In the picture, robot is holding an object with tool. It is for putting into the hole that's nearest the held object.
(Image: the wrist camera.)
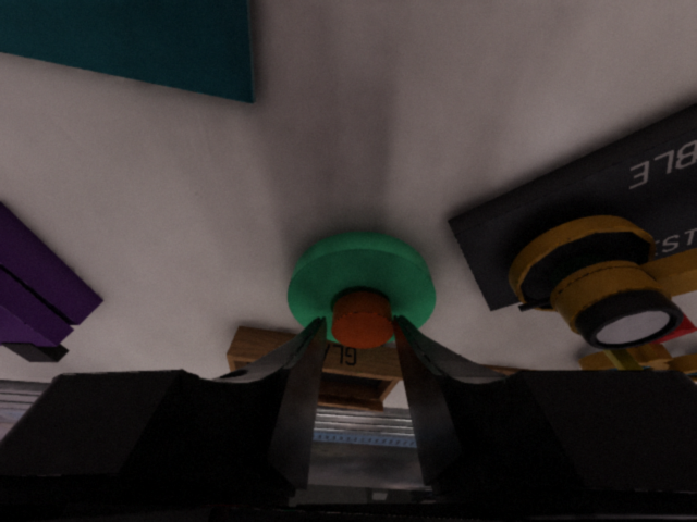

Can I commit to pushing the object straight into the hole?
No. Shift the object 1.0 mm left and 3.2 mm toward the camera. Then push it straight in.
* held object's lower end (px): (362, 311)
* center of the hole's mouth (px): (360, 307)
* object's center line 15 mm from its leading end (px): (362, 332)
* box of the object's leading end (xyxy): [333, 291, 391, 328]
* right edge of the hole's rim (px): (391, 307)
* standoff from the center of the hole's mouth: 0.7 mm
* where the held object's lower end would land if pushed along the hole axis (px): (362, 310)
